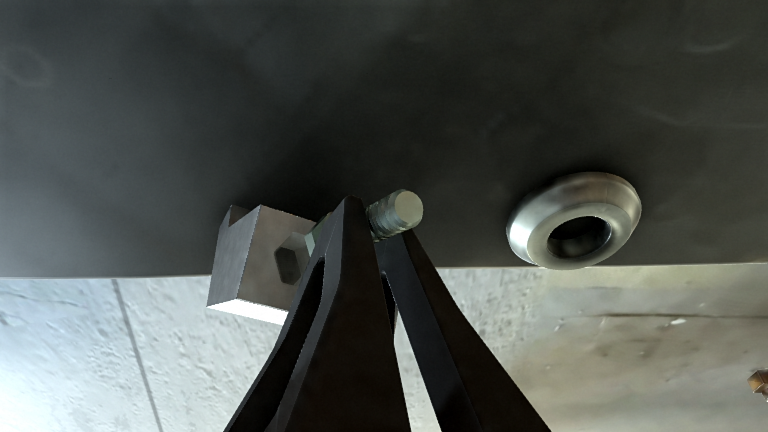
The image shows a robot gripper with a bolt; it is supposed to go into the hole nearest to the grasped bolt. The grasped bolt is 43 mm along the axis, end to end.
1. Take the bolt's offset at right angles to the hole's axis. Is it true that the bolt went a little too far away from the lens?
Yes

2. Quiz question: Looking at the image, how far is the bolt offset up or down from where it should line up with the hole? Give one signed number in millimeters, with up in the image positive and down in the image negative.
+1.3 mm

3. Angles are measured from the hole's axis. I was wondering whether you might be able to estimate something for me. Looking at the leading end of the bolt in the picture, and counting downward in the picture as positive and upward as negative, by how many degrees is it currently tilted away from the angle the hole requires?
+2°

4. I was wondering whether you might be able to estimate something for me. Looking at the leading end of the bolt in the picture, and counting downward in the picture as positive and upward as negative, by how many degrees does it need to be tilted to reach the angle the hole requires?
-2°

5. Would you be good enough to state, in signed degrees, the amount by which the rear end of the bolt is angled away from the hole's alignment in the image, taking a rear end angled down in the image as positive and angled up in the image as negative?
-2°
